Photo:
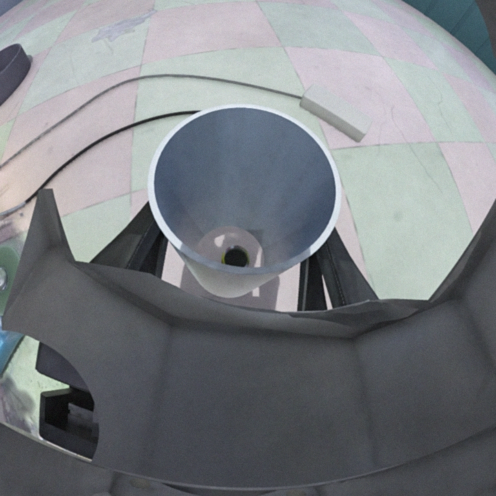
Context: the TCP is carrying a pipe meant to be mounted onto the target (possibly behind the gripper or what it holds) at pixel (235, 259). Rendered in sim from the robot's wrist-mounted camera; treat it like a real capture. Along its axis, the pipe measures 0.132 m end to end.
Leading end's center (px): [229, 259]
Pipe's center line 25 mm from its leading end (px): [230, 252]
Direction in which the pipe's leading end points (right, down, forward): [-0.11, 0.24, 0.96]
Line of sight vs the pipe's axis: 11.4°
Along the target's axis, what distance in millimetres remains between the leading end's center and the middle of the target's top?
Unclear from nearly end-on: probably 0 to 10 mm. A side view would settle it.
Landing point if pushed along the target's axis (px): [229, 260]
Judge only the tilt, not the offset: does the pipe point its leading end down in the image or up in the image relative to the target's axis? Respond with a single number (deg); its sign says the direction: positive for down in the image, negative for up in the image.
0.1
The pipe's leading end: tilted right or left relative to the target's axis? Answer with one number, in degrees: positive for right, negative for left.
-0.5
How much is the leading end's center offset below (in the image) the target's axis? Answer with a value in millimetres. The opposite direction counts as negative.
1.2
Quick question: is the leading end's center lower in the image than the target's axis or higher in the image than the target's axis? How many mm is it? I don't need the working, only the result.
Lower, 1.2 mm
